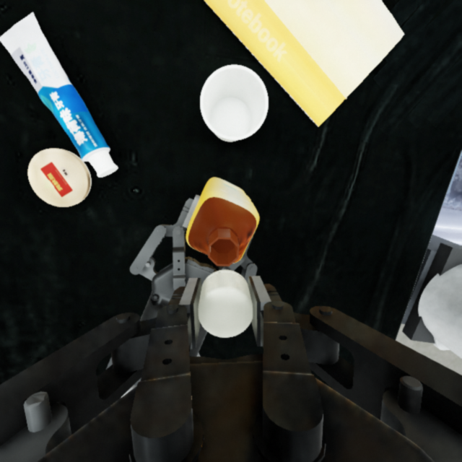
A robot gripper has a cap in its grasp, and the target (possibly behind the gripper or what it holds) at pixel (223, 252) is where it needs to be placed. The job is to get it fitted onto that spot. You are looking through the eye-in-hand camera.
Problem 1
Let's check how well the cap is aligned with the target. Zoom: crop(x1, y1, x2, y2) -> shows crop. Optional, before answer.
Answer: crop(140, 220, 280, 360)
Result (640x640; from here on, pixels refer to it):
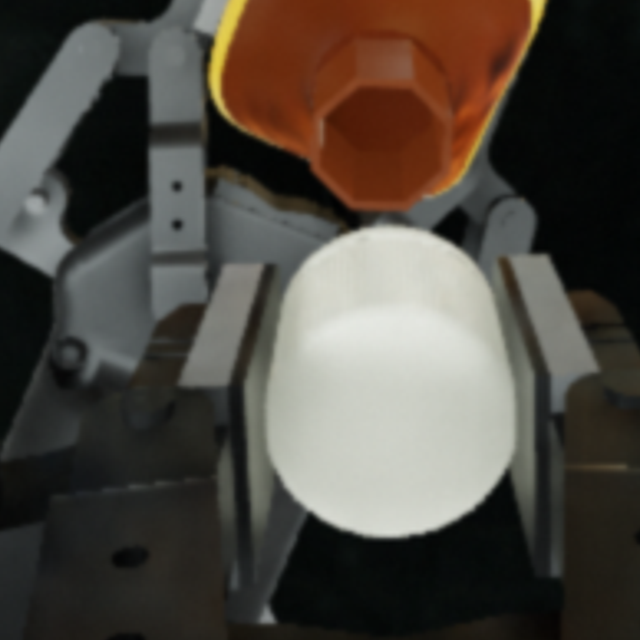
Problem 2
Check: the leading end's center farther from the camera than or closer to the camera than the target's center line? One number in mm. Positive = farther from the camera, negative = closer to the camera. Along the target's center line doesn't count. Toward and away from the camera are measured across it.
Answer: 14
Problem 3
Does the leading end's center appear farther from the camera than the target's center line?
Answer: Yes
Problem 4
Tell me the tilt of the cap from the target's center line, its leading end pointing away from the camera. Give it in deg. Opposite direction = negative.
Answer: 5
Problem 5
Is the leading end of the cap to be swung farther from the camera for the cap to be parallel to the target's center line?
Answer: No
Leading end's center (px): [388, 329]
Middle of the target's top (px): [381, 145]
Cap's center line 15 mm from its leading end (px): [390, 383]
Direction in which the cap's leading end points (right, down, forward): [-0.04, -0.20, 0.98]
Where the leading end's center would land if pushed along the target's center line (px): [384, 227]
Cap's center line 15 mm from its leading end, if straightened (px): [391, 393]
